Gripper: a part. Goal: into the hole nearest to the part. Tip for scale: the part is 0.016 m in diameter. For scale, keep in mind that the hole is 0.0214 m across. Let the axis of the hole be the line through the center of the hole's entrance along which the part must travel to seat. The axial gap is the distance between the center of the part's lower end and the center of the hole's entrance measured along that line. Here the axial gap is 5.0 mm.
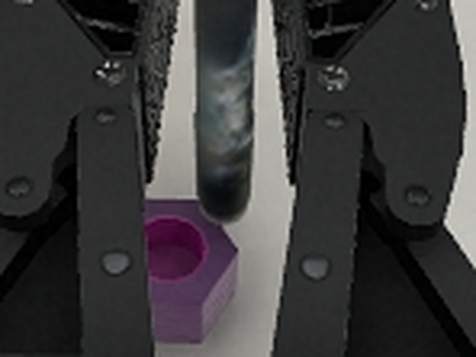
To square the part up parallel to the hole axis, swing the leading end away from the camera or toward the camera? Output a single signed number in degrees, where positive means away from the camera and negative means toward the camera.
0
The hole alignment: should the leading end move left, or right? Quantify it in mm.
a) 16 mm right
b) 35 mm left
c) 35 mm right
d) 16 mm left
d
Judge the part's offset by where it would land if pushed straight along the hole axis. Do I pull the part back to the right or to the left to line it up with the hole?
left
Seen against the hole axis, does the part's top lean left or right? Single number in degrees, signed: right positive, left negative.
-1
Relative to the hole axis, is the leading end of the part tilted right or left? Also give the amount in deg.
right, 1°
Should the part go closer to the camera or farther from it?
Closer
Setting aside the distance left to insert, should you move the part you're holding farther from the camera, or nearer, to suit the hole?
Nearer
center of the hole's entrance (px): (168, 248)
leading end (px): (223, 206)
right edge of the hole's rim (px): (204, 248)
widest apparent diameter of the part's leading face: 48 px
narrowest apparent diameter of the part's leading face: 40 px
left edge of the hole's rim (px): (131, 248)
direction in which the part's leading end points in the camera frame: [0.00, 0.64, 0.77]
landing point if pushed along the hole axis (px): (223, 215)
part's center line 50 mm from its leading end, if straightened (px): (228, 96)
